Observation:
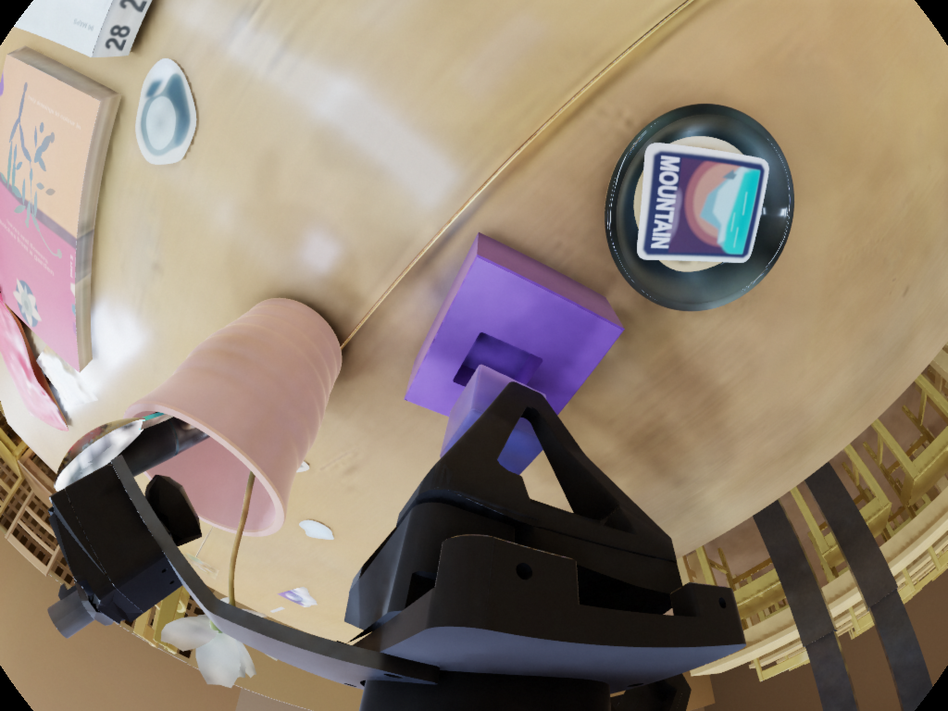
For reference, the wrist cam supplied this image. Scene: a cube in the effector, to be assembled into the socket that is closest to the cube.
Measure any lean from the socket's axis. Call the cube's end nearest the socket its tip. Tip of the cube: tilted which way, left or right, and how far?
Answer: 4° to the right

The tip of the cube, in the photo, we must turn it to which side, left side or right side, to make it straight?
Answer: left

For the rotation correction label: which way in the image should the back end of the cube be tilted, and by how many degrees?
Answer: Right, 4°
